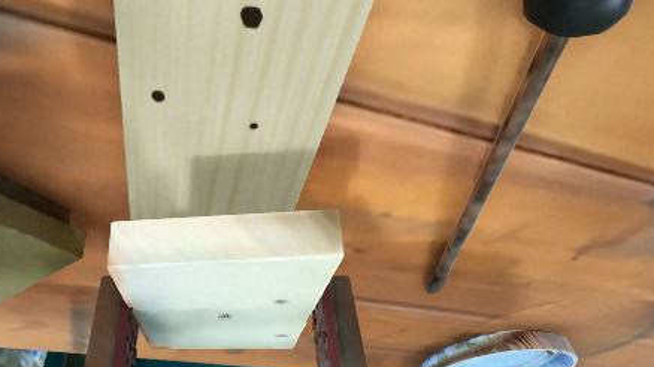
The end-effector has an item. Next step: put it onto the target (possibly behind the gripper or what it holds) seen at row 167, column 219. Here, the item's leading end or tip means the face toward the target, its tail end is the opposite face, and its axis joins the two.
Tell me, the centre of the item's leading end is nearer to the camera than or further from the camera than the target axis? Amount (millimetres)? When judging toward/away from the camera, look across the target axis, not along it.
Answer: 3.2 mm further
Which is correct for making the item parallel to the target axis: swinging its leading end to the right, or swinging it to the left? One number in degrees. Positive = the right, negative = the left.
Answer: -1
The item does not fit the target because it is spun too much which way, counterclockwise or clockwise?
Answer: counterclockwise
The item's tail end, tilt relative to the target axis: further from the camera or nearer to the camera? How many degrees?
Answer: 8° further
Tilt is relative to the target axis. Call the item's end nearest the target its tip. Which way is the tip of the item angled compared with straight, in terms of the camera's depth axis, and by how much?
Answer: Toward the camera, 8°
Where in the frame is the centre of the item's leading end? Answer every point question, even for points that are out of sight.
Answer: [222, 278]
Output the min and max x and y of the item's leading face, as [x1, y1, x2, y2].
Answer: [116, 210, 336, 318]
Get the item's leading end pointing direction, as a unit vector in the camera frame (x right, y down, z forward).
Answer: [-0.03, -0.92, 0.39]
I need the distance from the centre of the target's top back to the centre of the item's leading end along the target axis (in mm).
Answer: 38.6
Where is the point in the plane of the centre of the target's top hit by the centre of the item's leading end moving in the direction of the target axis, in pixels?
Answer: [221, 174]
